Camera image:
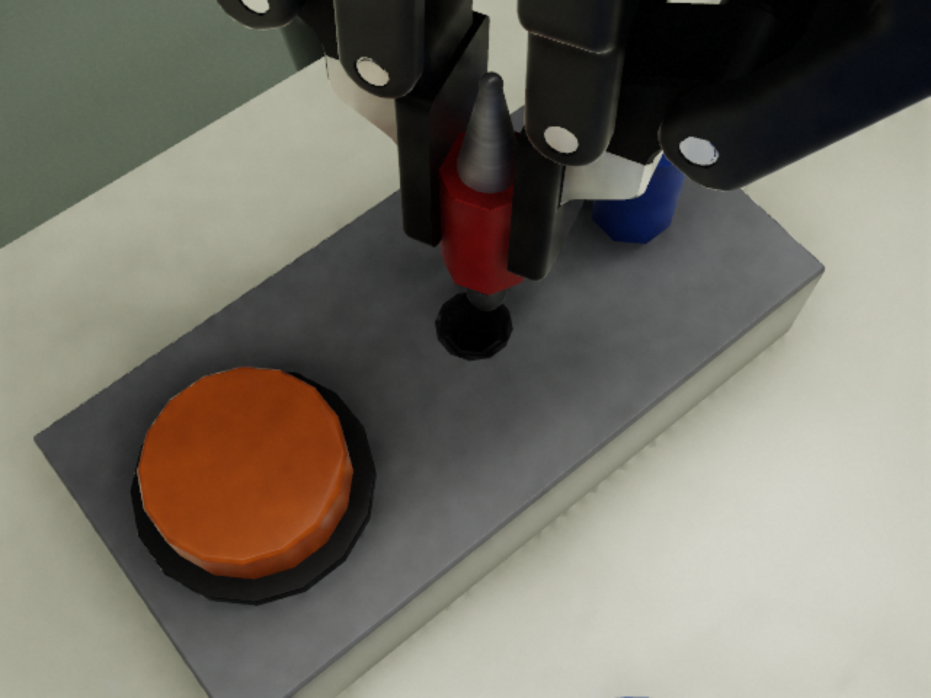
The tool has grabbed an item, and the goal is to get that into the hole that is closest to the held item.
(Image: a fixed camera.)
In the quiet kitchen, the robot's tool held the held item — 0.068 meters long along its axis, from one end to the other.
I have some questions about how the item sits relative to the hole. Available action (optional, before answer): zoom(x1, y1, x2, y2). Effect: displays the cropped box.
zoom(370, 210, 570, 410)
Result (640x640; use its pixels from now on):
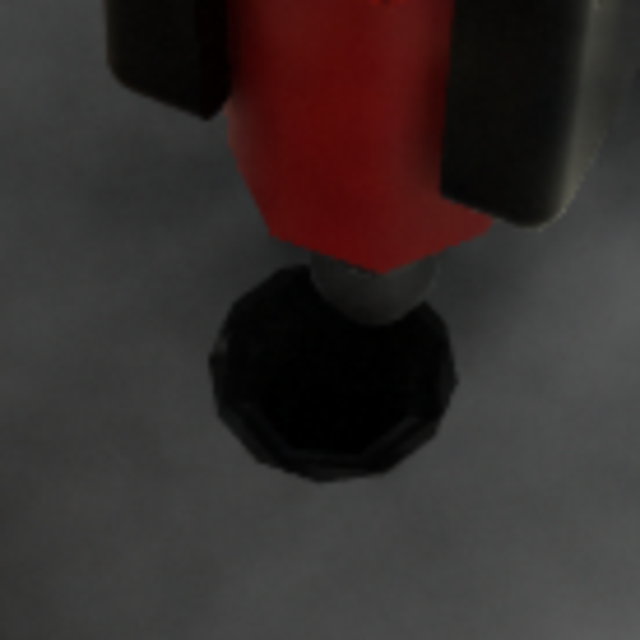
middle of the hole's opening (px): (332, 370)
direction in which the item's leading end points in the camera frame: [0.01, 0.43, 0.90]
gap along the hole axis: 1.2 mm

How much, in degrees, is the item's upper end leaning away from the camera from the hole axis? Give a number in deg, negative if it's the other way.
+1

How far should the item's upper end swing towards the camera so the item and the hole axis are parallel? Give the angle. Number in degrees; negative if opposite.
+1

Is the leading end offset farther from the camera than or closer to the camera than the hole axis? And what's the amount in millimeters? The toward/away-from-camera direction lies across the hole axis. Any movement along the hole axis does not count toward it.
farther, 4.8 mm

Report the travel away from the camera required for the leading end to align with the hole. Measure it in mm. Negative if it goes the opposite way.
-4.8
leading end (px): (373, 292)
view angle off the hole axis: 26°
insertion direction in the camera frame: [0.01, 0.41, 0.91]
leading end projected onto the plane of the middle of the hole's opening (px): (373, 301)
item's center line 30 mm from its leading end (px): (379, 31)
